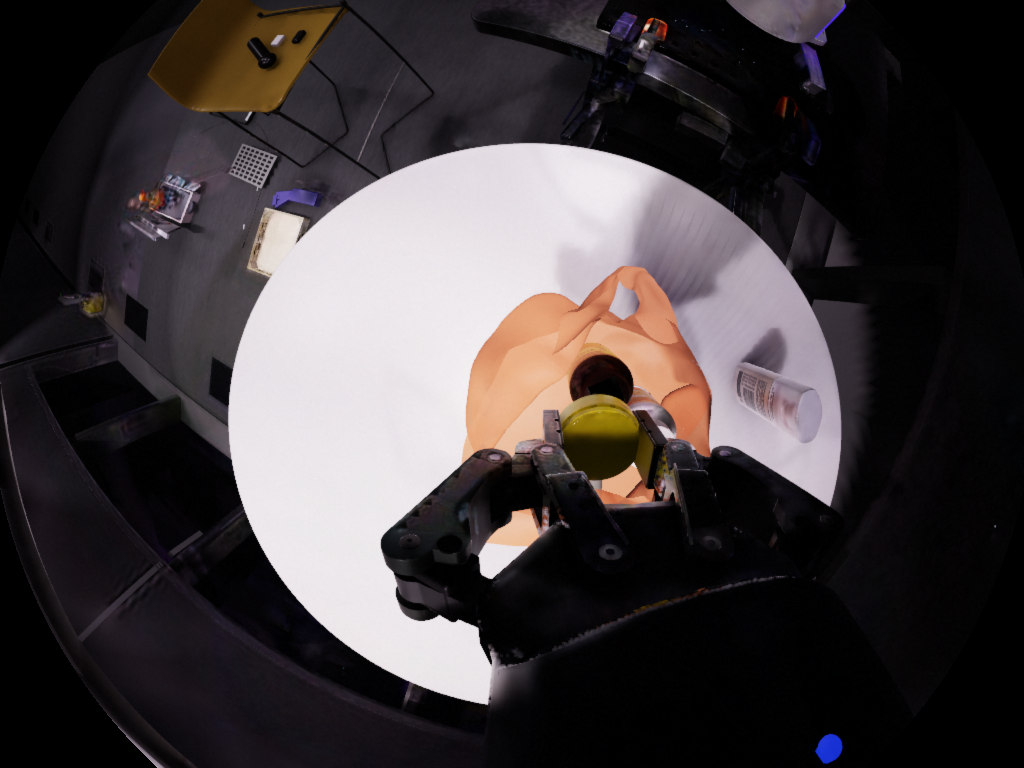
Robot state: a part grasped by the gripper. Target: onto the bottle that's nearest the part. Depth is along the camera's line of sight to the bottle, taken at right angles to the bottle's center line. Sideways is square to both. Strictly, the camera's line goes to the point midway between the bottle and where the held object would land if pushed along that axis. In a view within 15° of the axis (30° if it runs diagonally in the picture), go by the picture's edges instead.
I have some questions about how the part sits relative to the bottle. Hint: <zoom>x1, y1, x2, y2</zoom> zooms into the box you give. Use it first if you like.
<zoom>510, 330, 660, 480</zoom>
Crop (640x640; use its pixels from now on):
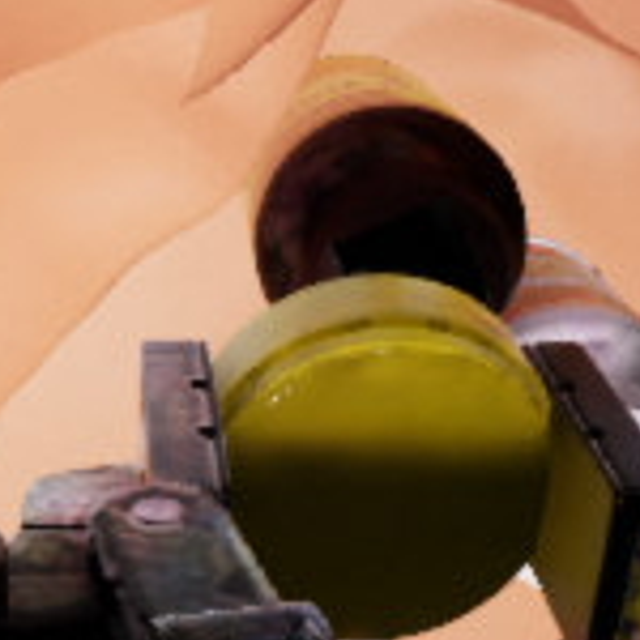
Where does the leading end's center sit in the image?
(364, 433)
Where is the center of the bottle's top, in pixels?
(413, 282)
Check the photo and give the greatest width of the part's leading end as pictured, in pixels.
353 px
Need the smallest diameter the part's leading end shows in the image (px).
292 px
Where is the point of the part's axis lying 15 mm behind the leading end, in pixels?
(385, 510)
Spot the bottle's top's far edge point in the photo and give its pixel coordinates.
(449, 367)
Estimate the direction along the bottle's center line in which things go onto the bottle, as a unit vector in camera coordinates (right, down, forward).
[0.11, -0.23, 0.97]
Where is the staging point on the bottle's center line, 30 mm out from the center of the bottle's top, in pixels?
(444, 337)
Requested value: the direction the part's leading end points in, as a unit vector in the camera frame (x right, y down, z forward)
[0.05, -0.43, 0.90]
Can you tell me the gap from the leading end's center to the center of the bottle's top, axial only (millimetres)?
76.8 mm
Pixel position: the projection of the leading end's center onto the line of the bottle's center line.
(508, 458)
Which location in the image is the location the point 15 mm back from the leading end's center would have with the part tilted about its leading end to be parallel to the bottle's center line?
(380, 484)
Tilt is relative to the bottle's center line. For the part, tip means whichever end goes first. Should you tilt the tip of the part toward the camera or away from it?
away
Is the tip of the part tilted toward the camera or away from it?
toward
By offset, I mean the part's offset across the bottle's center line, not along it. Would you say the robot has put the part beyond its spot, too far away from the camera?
No
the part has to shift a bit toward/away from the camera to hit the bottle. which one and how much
away, 10.1 mm
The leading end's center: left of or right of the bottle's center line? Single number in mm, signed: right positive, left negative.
-14.0
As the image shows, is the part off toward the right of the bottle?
No
